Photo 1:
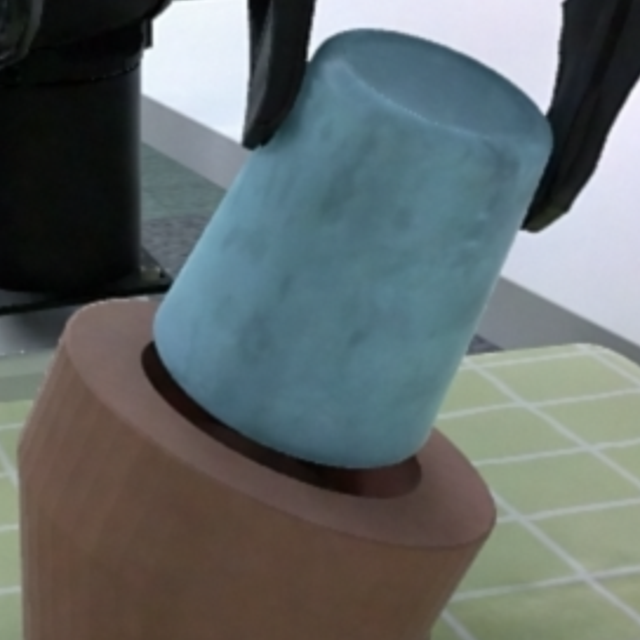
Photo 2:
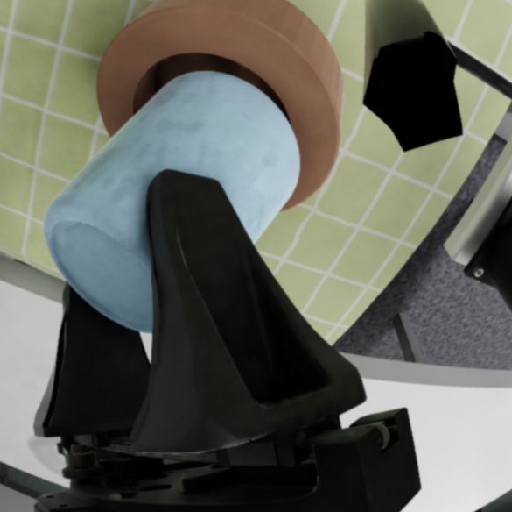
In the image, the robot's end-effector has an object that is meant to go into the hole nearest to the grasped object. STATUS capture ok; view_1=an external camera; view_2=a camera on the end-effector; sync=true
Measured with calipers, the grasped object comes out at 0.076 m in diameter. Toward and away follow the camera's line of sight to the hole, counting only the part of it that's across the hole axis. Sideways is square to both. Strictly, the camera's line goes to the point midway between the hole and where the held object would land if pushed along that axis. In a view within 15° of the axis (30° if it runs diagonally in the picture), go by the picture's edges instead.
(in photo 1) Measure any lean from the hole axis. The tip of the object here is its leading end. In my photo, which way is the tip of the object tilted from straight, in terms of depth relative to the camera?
Away from the camera
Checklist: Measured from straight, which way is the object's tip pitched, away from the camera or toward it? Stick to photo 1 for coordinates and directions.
The tip is pitched 12° away from the camera.
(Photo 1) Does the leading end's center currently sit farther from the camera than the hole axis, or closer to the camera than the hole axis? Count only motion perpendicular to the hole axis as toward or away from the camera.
Farther
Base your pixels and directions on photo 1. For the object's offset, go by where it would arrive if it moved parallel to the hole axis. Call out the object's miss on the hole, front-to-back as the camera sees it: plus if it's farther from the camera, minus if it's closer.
+8.4 mm
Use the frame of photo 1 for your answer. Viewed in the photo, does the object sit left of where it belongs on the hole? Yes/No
Yes
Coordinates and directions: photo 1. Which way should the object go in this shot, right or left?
It should go right.
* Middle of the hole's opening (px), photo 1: (281, 412)
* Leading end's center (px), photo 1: (291, 371)
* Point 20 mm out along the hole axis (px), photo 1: (316, 344)
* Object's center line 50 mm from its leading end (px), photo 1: (377, 207)
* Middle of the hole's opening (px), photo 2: (208, 129)
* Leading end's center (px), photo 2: (218, 151)
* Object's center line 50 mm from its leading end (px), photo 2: (158, 217)
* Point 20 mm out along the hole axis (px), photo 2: (193, 157)
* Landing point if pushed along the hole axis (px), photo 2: (223, 140)
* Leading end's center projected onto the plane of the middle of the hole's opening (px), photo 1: (278, 398)
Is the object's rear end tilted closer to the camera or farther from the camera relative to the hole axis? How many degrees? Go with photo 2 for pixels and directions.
Closer, 5°
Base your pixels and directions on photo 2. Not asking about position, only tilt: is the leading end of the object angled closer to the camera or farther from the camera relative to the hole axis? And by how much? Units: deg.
Farther, 5°
